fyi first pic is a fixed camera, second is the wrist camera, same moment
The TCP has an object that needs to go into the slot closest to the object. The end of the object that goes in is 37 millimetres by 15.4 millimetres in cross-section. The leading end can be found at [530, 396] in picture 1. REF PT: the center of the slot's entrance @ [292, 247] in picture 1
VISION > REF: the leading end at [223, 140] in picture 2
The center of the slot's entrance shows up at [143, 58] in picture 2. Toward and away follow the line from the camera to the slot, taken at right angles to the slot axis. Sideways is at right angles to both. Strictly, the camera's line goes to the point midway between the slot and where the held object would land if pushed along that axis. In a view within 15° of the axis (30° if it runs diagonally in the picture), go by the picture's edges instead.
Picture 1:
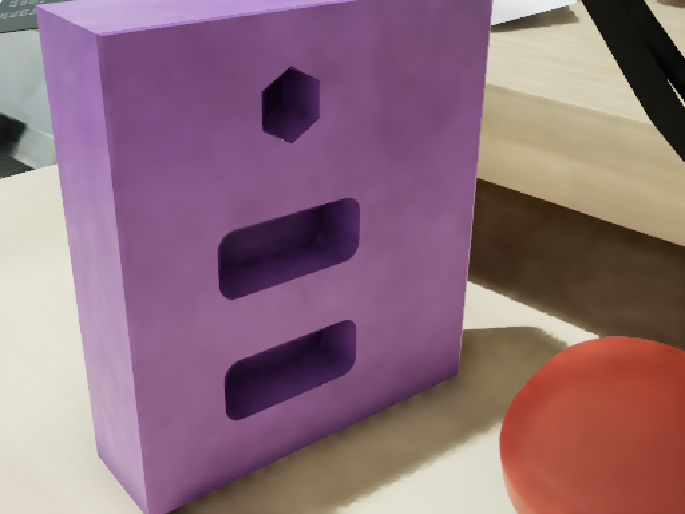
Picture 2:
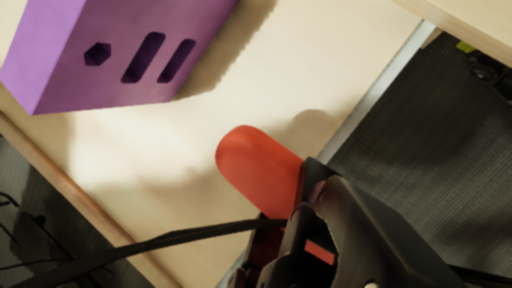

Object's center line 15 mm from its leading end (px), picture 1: [608, 442]
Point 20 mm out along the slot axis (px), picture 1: [348, 282]
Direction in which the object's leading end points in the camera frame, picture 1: [-0.69, -0.38, 0.61]
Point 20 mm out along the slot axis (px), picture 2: [165, 81]
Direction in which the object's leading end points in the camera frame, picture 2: [-0.78, -0.61, 0.15]
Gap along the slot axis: 69.5 mm
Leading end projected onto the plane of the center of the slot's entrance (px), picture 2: [143, 58]
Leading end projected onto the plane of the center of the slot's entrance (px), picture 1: [294, 246]

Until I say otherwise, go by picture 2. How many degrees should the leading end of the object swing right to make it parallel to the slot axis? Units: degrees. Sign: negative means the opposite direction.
7

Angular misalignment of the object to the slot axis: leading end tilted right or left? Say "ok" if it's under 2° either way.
Left

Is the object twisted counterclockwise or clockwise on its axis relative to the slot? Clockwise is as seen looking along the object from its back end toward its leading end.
Counterclockwise

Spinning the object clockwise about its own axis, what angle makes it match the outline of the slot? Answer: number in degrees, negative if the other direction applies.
21

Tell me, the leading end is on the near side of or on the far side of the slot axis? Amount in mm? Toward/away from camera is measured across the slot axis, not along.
0.1 mm to the near side
